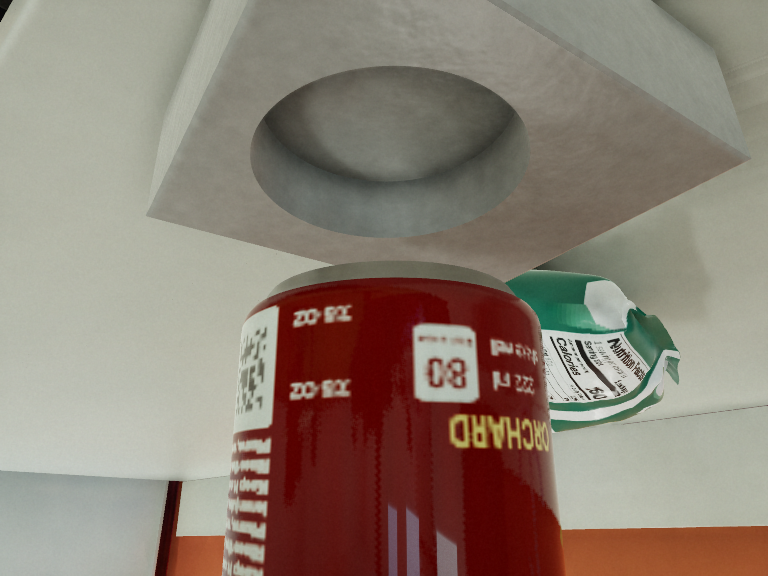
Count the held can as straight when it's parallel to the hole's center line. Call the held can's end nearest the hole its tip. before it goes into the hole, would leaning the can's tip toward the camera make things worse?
yes
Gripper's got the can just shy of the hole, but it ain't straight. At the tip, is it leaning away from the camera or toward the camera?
Toward
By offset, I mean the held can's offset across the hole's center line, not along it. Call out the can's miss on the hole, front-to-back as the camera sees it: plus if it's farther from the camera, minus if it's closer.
+4 mm
